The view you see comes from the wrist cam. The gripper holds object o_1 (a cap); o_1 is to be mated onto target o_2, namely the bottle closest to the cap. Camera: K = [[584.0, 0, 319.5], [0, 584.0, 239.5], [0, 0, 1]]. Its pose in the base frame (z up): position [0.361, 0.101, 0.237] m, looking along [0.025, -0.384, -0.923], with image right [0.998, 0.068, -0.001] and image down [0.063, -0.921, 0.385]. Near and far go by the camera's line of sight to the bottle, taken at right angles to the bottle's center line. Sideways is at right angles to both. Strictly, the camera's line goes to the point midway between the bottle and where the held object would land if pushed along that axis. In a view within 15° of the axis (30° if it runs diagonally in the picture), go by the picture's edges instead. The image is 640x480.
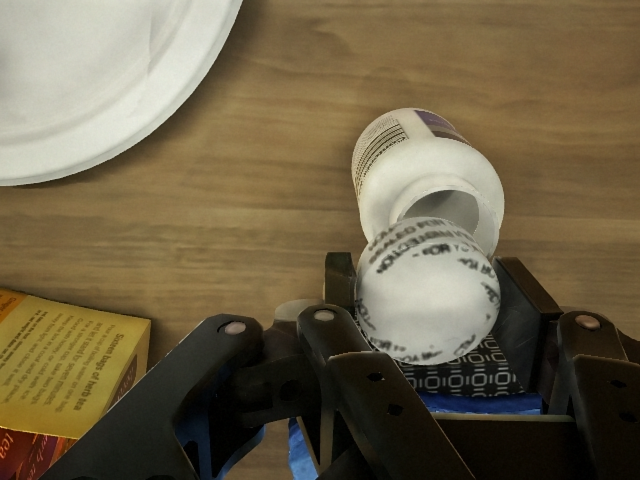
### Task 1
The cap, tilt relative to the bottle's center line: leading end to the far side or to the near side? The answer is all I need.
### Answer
Near side
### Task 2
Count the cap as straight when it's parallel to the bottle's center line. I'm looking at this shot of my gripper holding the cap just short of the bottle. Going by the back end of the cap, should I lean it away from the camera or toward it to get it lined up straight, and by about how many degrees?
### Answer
Toward the camera, 3°
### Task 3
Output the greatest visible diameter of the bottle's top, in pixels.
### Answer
109
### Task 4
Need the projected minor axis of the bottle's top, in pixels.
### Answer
97
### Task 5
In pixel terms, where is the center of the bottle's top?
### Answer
[445, 236]
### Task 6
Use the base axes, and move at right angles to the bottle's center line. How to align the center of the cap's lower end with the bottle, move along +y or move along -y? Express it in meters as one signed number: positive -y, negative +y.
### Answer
-0.011
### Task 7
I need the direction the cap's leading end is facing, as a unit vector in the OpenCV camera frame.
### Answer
[0.00, -0.43, 0.90]
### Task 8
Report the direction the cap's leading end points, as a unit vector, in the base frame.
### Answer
[-0.01, 0.05, -1.00]
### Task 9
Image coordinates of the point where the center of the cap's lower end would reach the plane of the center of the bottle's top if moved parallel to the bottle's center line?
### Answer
[419, 270]
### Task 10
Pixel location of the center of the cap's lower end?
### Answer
[420, 275]
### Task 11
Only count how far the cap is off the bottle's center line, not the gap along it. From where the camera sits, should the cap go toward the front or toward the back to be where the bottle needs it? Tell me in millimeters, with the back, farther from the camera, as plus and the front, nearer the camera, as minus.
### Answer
-7 mm
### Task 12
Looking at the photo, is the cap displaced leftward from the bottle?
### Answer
Yes
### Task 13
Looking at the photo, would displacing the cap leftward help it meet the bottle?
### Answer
No
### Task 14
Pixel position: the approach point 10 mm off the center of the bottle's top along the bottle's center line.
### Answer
[453, 250]
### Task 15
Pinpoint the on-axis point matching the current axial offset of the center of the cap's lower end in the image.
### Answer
[448, 240]
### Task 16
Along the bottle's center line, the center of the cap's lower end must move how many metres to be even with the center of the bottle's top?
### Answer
0.003 m
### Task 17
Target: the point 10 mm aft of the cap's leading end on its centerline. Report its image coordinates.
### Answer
[426, 292]
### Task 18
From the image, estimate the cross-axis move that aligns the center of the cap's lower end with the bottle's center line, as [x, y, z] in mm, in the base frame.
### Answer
[6.3, 11.3, 0.0]
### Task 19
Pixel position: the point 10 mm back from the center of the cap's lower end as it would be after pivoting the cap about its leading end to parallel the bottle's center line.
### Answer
[426, 291]
